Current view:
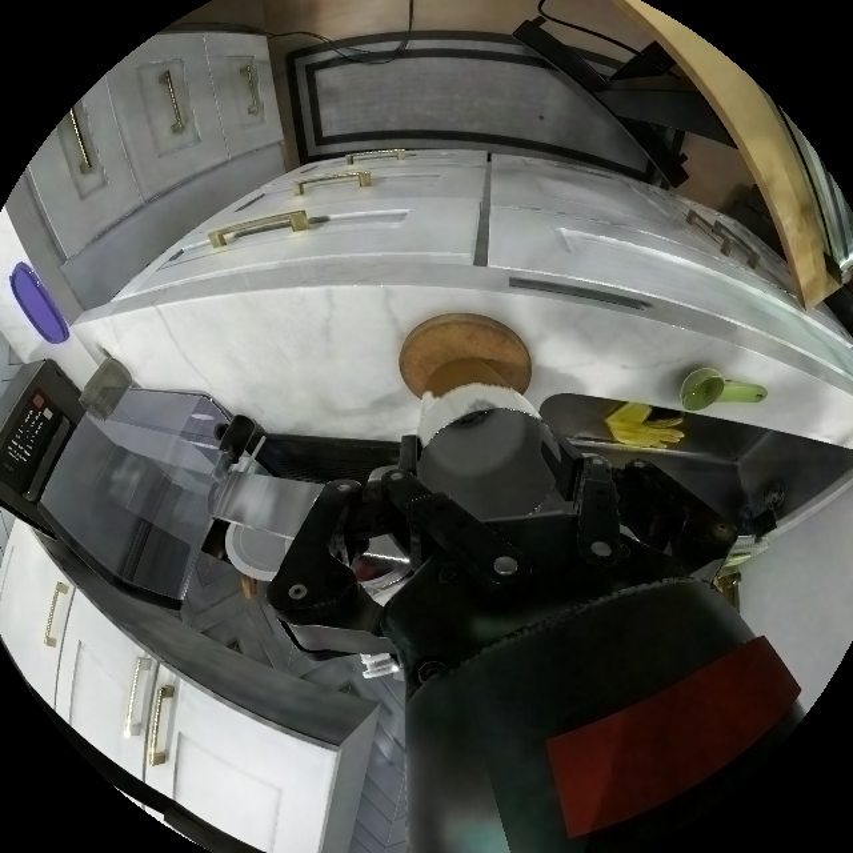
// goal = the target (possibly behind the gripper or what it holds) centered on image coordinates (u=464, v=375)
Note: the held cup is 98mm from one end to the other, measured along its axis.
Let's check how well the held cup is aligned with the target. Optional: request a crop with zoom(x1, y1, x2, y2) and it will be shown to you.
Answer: zoom(260, 200, 610, 550)
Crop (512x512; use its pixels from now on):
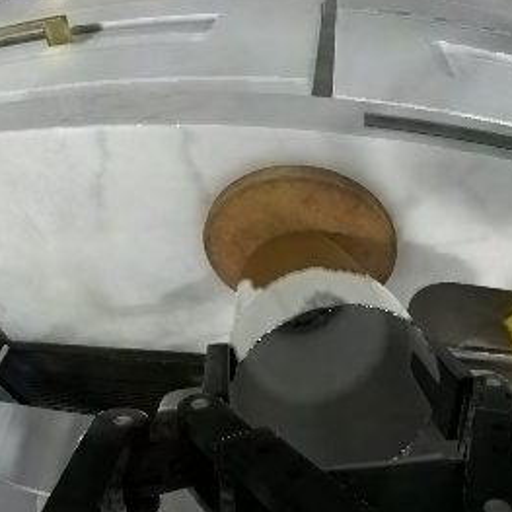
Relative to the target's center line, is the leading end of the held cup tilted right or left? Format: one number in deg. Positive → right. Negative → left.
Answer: -11
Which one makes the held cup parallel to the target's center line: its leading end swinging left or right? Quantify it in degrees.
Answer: 11° right
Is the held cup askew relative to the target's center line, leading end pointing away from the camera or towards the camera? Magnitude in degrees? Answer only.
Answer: 28° away
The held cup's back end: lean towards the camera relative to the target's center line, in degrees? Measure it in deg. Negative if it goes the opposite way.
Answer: +28
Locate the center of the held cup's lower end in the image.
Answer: (295, 282)
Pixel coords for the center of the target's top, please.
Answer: (298, 256)
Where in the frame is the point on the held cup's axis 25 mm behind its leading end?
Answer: (302, 304)
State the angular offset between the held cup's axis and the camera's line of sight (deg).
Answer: 24
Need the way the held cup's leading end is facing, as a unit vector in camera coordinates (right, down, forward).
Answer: [-0.04, -0.47, 0.88]
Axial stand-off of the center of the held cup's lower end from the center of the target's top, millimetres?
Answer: 18.6 mm
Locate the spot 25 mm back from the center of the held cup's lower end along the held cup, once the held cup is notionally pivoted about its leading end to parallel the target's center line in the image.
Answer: (289, 323)
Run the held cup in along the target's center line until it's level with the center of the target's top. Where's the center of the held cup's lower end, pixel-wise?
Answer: (298, 255)
